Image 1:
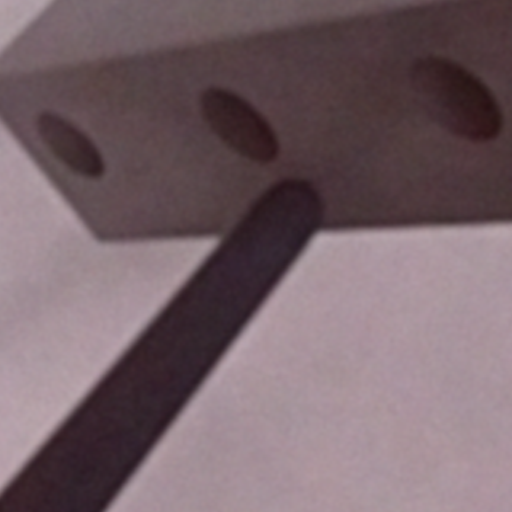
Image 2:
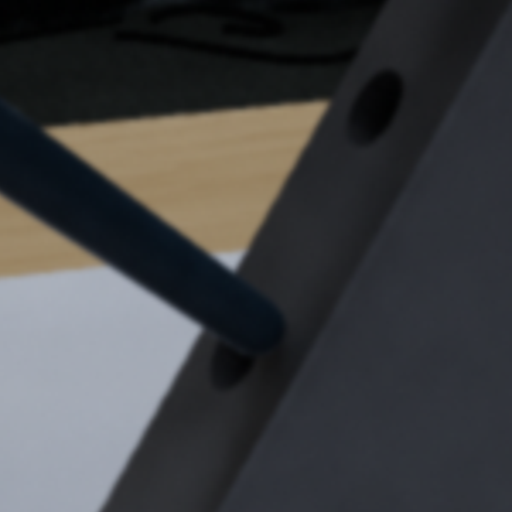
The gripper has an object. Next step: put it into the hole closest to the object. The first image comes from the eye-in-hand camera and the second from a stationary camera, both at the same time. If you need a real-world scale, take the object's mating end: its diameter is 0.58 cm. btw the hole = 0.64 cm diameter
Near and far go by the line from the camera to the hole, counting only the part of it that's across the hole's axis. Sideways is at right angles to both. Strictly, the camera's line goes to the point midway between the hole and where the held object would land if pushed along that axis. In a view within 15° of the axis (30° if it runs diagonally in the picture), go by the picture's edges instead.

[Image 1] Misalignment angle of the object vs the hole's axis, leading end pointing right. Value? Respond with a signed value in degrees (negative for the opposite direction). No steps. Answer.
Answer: -1
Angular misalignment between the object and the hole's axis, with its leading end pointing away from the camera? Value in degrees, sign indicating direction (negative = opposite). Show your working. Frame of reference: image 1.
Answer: If it were straight, the object would be seen about 62° from end-on
It's seen about 55° from end-on
Its back end leans 62 - 55 = 7° toward the camera, so its leading end points away from the camera
Answer: 7
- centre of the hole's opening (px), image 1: (238, 125)
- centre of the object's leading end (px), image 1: (307, 192)
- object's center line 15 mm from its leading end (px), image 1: (179, 348)
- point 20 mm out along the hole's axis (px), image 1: (44, 340)
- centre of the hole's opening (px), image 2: (235, 353)
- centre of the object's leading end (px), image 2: (276, 340)
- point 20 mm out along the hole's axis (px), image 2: (26, 248)
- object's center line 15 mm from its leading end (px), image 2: (129, 238)
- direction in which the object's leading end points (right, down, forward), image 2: [0.74, 0.41, 0.53]
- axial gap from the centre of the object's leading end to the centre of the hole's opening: 0.6 mm
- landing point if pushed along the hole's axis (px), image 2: (282, 343)
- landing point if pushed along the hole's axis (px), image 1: (312, 185)
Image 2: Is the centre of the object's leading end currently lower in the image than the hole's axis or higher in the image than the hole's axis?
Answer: higher
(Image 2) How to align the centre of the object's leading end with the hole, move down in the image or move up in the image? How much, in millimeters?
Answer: 2.3 mm down
